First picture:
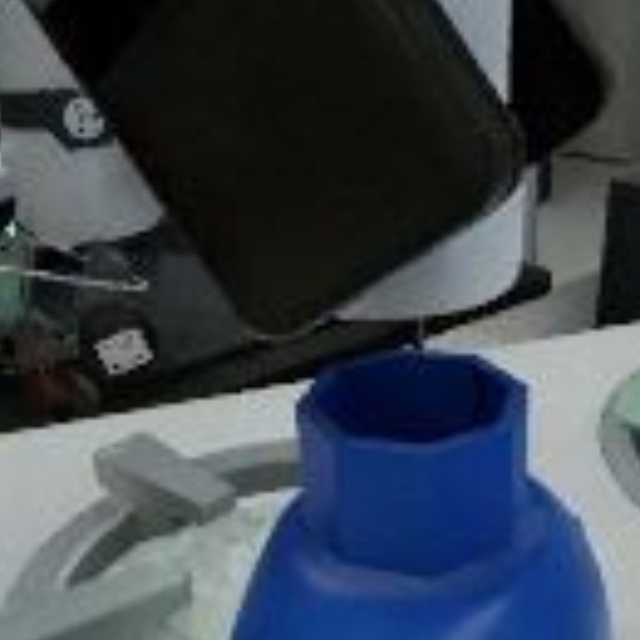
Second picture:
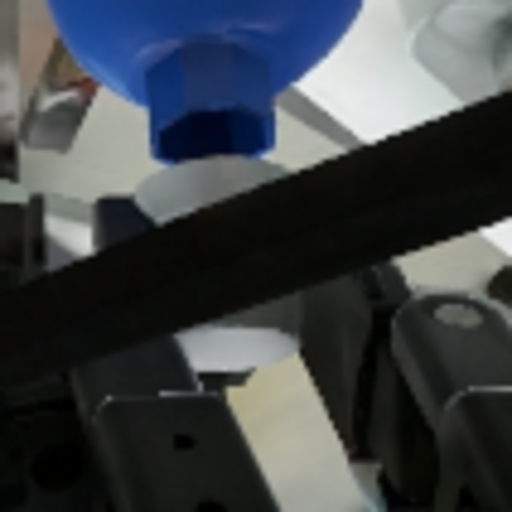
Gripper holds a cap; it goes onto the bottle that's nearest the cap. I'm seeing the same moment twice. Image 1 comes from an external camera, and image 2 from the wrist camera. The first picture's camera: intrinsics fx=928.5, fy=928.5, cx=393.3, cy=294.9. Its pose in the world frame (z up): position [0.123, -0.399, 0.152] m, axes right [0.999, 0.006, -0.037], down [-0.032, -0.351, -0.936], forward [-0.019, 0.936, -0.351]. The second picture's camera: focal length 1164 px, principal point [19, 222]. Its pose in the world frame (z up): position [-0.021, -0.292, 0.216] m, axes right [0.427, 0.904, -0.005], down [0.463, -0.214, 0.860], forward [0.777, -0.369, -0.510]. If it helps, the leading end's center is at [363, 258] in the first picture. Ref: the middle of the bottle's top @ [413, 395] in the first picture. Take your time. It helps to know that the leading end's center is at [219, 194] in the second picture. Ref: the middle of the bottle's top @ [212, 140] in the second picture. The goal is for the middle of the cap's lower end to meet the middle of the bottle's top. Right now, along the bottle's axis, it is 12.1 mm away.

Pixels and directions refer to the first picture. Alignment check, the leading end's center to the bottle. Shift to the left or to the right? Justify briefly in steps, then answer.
Leading end at [363, 258], bottle at [413, 395]
Gap along the axis ≈ 12.1 mm
Pushed straight on, it lands at [370, 390]
Its miss has a component of 43.0 px to the left
Scale that way ≈ 11.63 px/mm
Offset = 43.0 / 11.63 = 3.7 mm
=> Right

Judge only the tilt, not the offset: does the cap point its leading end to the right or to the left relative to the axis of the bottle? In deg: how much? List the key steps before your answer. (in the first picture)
Leading end at [363, 258]
10 mm back along its center line: [369, 138]
If it were straight, that would be at [357, 136]
The difference has a component of 12.7 px to the right
At about 12.82 px/mm, that's 12.7 / 12.82 = 1.0 mm
Its back end leans asin(1.0 / 10) = 6° that way, so its leading end points to the left
=> Left, 6°
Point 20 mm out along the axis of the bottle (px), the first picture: [405, 164]
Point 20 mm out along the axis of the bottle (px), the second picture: [223, 256]
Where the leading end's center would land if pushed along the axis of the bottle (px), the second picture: [212, 125]
